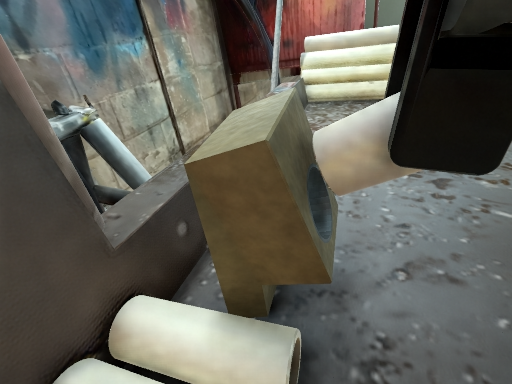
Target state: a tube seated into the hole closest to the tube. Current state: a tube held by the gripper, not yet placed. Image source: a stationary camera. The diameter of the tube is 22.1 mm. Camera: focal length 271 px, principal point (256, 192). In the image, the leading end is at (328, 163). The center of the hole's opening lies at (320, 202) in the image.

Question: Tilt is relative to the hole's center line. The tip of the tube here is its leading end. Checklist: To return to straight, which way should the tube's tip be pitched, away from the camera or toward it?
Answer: The tip should be pitched 4.8° toward the camera.

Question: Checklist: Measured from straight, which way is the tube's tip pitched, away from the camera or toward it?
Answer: The tip is pitched 4.8° away from the camera.

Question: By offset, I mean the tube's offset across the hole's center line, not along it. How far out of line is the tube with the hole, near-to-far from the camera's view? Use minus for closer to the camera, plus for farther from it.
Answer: -5.8 mm

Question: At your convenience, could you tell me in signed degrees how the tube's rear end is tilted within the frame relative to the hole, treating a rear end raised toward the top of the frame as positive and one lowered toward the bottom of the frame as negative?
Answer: +8.2°

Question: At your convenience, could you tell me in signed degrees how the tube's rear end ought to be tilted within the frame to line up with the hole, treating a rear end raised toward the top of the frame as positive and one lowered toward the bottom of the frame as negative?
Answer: -8.2°
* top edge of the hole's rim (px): (313, 166)
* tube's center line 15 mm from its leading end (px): (375, 145)
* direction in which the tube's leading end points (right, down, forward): [-0.79, 0.31, 0.53]
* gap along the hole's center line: 6.3 mm
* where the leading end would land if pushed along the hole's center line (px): (309, 168)
